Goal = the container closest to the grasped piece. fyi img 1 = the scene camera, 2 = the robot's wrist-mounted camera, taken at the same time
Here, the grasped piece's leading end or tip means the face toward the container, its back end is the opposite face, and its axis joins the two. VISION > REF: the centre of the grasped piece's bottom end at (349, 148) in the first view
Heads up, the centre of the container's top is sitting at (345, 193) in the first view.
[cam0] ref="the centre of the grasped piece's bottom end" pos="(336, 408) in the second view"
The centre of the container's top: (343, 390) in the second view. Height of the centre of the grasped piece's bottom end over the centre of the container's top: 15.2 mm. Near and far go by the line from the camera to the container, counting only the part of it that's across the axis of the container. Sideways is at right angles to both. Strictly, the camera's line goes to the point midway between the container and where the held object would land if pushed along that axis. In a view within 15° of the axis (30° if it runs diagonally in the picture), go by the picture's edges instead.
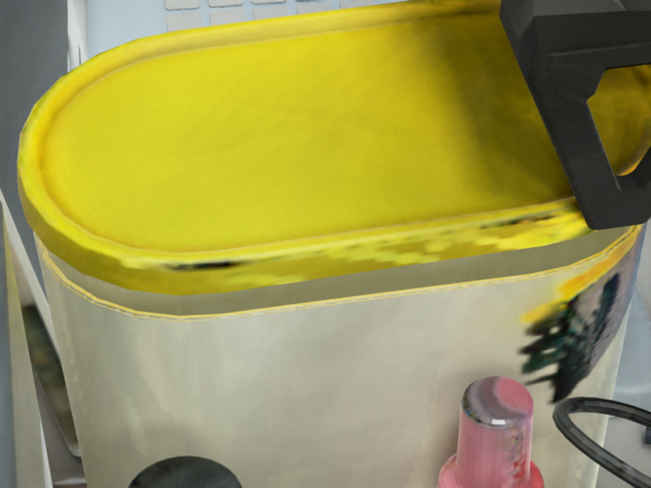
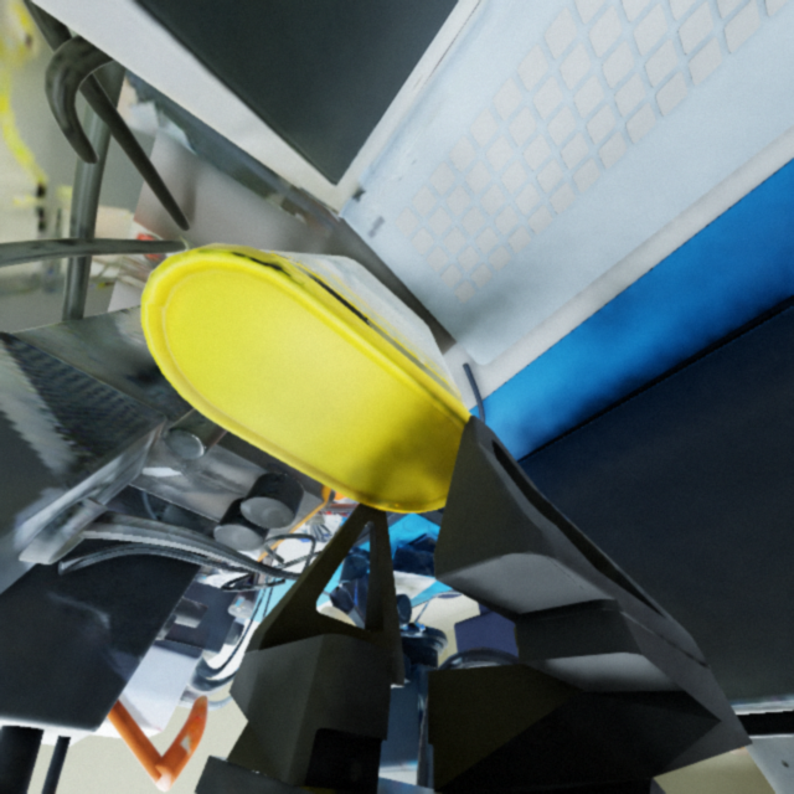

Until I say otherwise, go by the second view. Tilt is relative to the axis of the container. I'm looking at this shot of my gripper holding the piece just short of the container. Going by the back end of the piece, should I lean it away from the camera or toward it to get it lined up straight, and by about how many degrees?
Toward the camera, 4.9°
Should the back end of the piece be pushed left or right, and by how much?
Right, 2.3°
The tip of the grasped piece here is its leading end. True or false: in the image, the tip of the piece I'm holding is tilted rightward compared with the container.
True
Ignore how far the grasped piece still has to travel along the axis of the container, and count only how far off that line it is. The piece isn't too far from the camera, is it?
Yes, it is.
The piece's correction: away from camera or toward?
Toward the camera.
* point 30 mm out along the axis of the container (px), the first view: (345, 98)
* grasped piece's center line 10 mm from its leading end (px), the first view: (349, 118)
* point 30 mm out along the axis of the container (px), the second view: (328, 424)
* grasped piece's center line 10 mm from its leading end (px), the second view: (330, 421)
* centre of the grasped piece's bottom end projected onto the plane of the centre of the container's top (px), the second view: (343, 392)
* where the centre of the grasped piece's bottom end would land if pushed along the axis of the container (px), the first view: (349, 195)
